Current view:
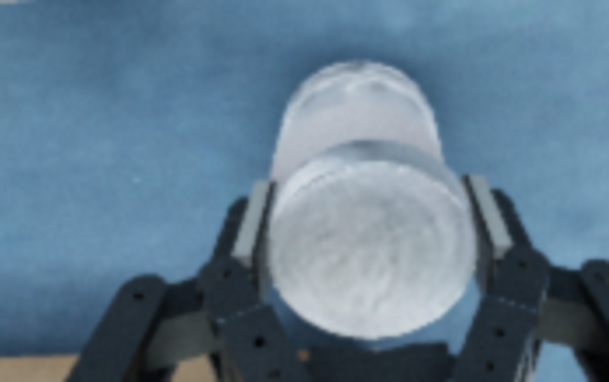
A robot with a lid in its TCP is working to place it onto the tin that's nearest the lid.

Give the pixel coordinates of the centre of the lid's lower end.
(371, 228)
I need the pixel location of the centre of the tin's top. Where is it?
(358, 182)
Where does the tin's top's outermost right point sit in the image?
(446, 181)
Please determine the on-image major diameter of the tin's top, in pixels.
175
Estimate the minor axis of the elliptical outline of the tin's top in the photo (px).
150
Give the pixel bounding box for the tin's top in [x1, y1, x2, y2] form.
[272, 103, 445, 254]
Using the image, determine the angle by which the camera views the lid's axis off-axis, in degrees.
37.1
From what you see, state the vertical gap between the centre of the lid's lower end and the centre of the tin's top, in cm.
1.93
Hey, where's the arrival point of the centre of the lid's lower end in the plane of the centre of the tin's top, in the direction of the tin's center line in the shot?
(370, 191)
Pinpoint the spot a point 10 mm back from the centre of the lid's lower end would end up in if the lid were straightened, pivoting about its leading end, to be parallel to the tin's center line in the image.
(372, 250)
